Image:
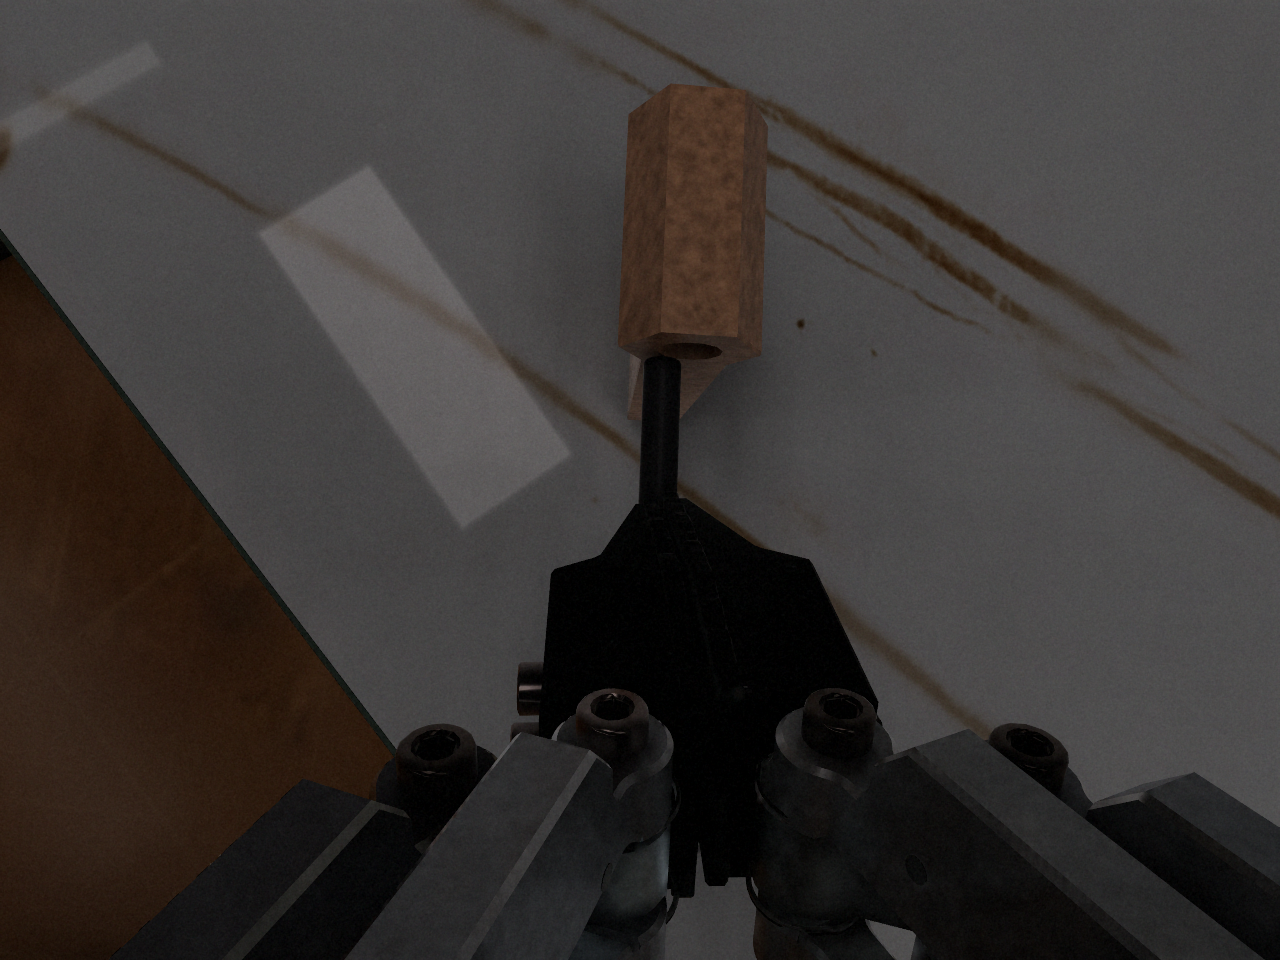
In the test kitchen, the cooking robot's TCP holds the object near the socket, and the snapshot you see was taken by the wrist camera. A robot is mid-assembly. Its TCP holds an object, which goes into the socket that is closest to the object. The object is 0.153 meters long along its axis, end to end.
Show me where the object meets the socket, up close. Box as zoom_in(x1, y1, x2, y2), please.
zoom_in(520, 300, 760, 540)
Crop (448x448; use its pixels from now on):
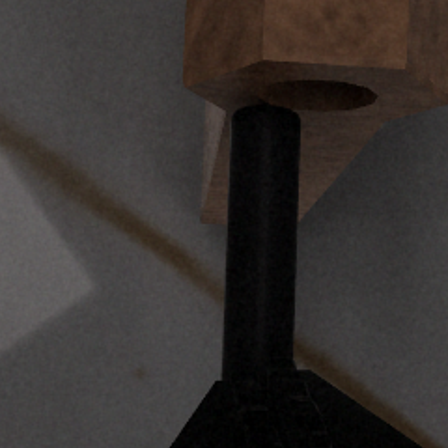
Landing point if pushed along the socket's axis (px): (266, 103)
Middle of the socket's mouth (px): (317, 96)

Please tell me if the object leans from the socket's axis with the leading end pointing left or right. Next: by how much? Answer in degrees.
0°

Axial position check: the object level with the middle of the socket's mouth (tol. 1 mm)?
Yes
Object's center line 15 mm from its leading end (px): (259, 294)
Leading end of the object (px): (265, 110)

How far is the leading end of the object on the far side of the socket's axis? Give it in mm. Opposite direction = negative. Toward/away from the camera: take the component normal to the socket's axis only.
3.0

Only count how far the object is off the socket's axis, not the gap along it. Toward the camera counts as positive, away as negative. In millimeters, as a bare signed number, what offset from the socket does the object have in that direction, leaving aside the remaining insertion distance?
-3.0
